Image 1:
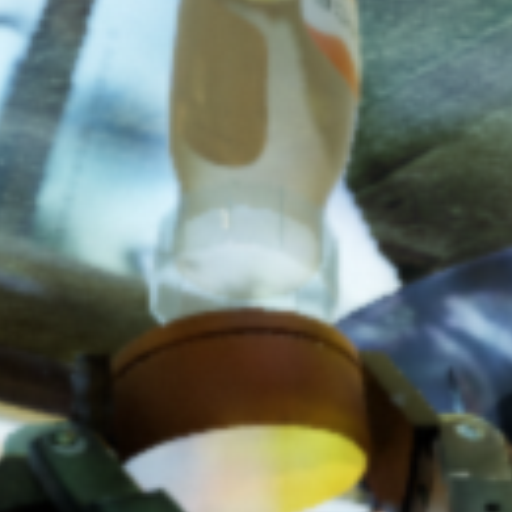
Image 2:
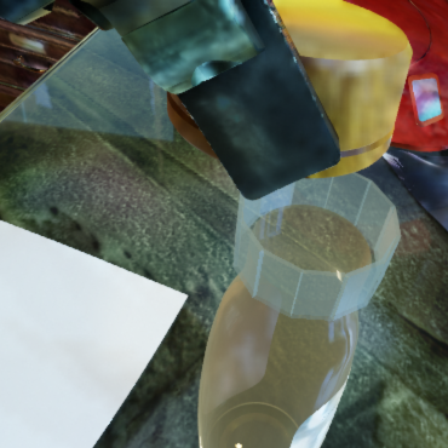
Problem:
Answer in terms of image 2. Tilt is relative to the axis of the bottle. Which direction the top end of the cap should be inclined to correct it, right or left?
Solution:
It should be inclined to the right.
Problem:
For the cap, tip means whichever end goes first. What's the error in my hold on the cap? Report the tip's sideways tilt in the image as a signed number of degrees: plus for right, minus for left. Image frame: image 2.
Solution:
2.8°
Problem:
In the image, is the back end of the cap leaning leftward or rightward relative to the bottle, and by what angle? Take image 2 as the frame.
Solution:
Leftward, 2.8°
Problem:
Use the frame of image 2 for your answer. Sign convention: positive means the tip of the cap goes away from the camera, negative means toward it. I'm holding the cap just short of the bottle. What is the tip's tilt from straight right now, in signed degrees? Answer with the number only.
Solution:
-9.5
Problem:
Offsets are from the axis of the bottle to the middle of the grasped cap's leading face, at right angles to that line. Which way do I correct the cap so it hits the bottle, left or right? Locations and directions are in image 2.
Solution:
right
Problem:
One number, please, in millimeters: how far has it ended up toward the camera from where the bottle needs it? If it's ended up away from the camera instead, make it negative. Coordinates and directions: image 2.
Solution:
+4.5 mm
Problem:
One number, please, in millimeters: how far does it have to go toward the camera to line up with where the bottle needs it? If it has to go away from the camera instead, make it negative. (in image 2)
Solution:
-4.5 mm
